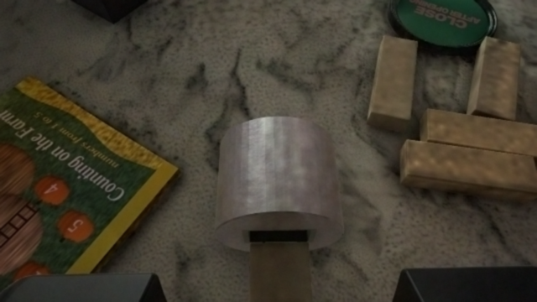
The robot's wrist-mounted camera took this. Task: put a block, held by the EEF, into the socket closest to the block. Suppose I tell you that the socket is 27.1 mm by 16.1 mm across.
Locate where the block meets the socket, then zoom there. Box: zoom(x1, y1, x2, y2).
zoom(220, 192, 330, 302)
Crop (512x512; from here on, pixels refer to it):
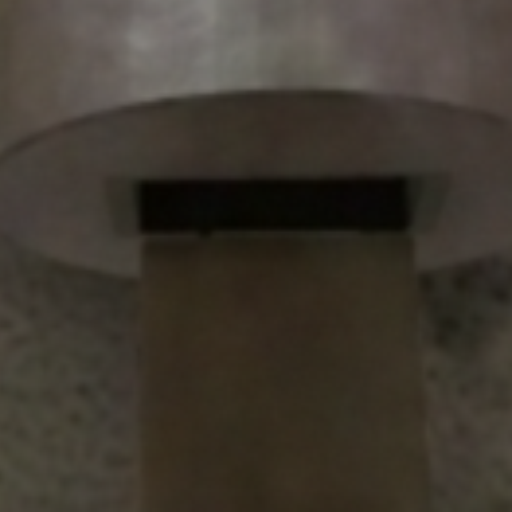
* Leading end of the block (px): x=278, y=255

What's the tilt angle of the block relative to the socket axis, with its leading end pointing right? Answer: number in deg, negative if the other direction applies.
0
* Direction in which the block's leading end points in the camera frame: [-0.01, -0.85, 0.52]
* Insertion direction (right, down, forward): [-0.01, -0.86, 0.51]

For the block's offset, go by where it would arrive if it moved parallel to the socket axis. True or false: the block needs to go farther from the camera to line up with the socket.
False

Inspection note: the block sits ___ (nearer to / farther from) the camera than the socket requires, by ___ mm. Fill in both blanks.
Farther from, 2.7 mm
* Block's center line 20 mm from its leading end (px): x=284, y=476
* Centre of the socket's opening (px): x=276, y=206
